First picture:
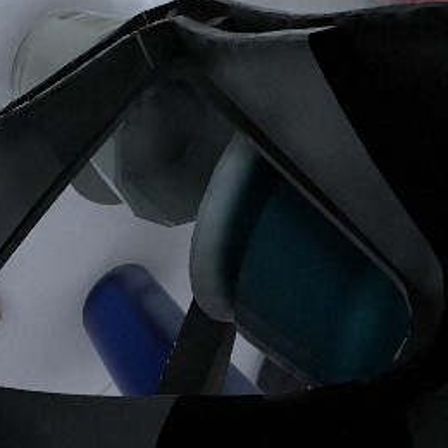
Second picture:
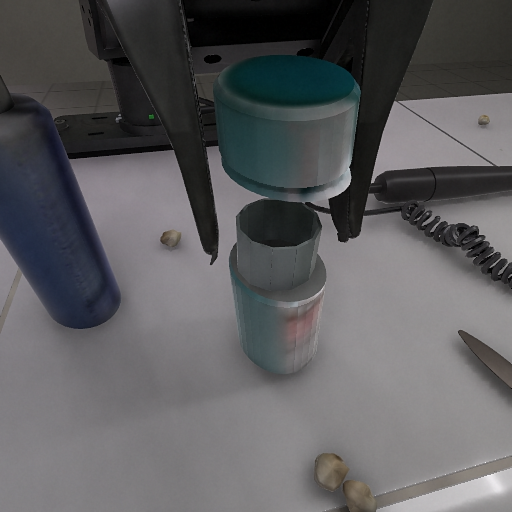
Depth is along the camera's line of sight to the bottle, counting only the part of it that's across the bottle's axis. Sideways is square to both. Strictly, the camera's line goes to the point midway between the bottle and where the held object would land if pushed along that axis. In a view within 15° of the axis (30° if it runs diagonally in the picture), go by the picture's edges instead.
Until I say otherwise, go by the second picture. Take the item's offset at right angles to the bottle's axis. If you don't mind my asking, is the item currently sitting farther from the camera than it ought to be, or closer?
closer
